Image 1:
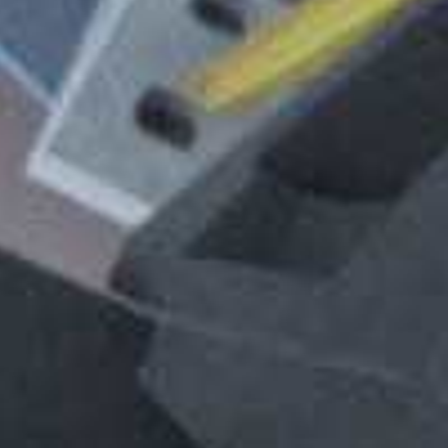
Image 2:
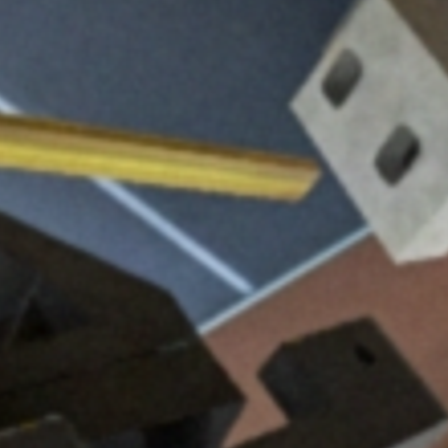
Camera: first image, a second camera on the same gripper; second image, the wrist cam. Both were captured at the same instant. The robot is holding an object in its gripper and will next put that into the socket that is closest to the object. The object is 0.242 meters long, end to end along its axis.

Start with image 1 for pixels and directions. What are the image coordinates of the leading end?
[210, 97]

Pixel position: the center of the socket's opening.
[173, 118]

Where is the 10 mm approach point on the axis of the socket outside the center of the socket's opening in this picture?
[187, 106]

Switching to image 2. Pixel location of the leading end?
[305, 180]

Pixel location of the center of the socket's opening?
[397, 155]

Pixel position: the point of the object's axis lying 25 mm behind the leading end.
[216, 168]

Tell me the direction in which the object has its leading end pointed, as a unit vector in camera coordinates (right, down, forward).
[0.79, 0.13, 0.61]

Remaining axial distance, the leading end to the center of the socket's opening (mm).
33.2 mm

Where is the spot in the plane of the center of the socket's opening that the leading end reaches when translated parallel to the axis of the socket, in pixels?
[405, 172]

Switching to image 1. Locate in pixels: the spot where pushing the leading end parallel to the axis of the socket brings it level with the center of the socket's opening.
[158, 136]

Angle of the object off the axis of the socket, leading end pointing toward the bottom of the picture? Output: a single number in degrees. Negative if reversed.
+3.8

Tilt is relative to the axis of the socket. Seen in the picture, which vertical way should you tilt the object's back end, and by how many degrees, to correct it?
Down, 3.8°

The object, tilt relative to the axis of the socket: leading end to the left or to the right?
Left

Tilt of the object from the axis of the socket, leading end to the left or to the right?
Left

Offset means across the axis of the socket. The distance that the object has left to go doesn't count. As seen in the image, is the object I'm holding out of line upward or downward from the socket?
downward

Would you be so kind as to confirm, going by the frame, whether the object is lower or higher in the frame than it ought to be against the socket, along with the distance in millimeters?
Lower, 4.2 mm

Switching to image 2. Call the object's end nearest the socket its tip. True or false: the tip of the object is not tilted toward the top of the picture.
True

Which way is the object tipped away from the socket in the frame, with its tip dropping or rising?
dropping
